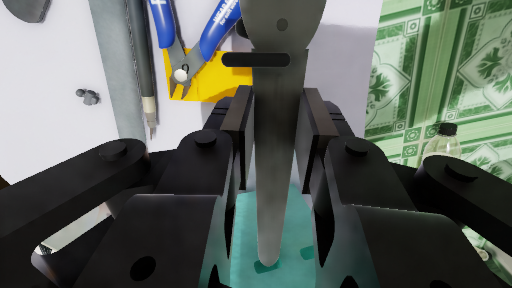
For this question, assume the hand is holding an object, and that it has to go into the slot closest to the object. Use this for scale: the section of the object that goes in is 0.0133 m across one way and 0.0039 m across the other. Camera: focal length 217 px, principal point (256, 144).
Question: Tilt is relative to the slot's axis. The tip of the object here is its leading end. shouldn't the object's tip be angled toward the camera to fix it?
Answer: no
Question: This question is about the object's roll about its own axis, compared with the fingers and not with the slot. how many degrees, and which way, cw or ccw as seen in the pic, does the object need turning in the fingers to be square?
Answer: 4.9° cw
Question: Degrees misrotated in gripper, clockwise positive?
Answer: -4.9°
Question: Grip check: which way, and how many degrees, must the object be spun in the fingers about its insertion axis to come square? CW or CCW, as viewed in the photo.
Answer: CW 4.9°
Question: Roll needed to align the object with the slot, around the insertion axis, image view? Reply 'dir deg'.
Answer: ccw 14.9
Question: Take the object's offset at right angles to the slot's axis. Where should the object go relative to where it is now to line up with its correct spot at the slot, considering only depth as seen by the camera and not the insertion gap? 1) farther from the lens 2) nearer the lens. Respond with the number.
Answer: 1
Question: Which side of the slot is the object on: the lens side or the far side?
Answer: the lens side
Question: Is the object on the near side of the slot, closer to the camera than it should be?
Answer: Yes
